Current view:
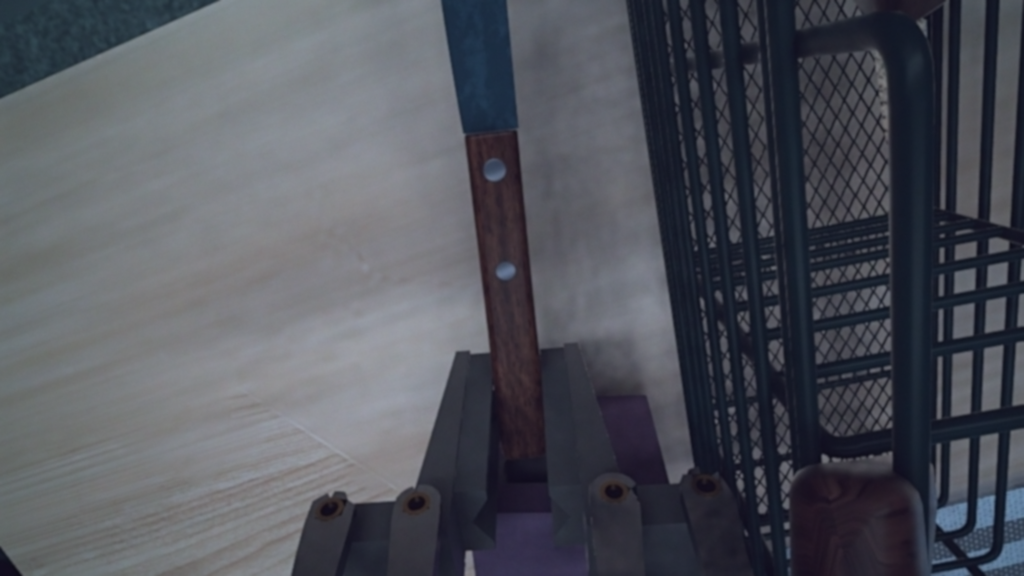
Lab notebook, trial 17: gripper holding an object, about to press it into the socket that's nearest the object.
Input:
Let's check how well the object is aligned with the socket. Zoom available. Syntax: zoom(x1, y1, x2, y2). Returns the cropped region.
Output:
zoom(390, 280, 640, 530)
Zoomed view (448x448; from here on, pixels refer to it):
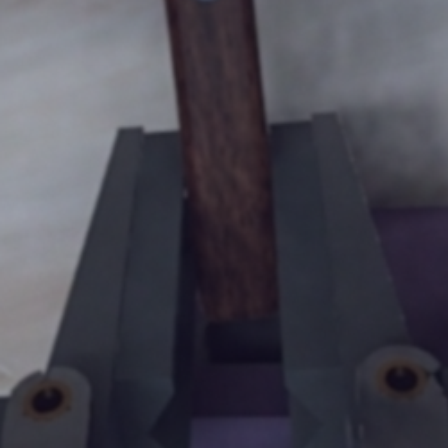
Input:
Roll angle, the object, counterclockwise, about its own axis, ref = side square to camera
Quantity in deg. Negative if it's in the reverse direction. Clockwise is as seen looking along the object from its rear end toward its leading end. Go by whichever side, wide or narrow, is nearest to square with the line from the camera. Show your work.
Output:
Across its leading end, its midline runs from [204, 312] to [281, 304]
Square to the camera, that would run from [204, 313] to [281, 304]
So it's rolled about 1° clockwise
Answer: -1
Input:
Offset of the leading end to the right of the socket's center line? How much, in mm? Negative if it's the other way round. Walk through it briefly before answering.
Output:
Leading end at [243, 308], socket at [253, 338]
Gap along the axis ≈ 6.0 mm
Pushed straight in, it lands at [246, 337]
Its miss has a component of 7.0 px left
Scale that way ≈ 5.59 px/mm
Offset = 7.0 / 5.59 = 1.3 mm
Answer: -1.3
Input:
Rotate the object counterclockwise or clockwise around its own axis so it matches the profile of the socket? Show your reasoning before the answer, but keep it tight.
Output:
Across its leading end, its midline runs from [204, 312] to [281, 304]
Matched to the socket, that would run from [205, 310] to [281, 307]
So it's rolled about 7° counterclockwise
Answer: Clockwise
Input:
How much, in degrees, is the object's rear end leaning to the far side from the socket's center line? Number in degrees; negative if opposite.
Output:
-2
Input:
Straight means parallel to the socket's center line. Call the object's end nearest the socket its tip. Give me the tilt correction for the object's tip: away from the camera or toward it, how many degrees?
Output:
Toward the camera, 2°
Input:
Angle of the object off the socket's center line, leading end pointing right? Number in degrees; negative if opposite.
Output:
+1
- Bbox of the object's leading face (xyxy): [204, 291, 282, 327]
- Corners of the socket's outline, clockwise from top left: [207, 316], [304, 313], [303, 363], [198, 364]
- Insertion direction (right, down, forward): [0.09, 0.95, 0.31]
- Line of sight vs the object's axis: 54°
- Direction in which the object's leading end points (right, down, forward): [0.10, 0.94, 0.34]
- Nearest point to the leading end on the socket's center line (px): [250, 309]
